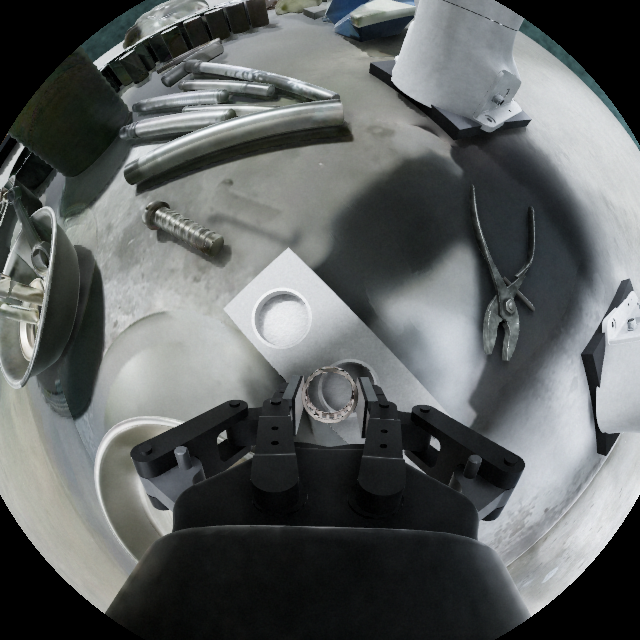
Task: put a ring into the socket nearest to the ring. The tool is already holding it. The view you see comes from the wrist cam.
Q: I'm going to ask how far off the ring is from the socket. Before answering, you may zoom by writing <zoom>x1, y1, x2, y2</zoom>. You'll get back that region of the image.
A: <zoom>260, 300, 410, 450</zoom>
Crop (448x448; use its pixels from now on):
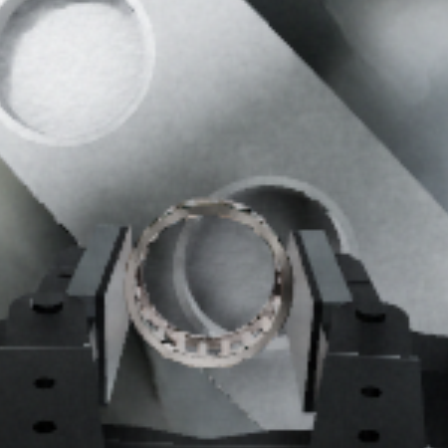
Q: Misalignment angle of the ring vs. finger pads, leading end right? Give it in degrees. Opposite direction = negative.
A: 0
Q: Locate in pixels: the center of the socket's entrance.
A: (267, 269)
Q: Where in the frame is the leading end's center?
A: (208, 273)
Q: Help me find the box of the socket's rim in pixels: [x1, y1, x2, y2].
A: [182, 185, 351, 350]
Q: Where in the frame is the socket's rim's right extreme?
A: (351, 267)
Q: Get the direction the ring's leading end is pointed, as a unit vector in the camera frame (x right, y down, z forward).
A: [0.04, 0.12, 0.99]
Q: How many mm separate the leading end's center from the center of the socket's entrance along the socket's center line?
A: Hard to tell from nearly end-on: probably 0 to 7 mm. A look from the side would settle it.
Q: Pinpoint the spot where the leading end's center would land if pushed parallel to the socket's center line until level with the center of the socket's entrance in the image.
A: (208, 270)
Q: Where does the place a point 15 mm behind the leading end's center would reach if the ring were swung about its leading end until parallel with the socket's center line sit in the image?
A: (209, 285)
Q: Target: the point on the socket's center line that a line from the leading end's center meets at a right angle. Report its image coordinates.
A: (269, 272)
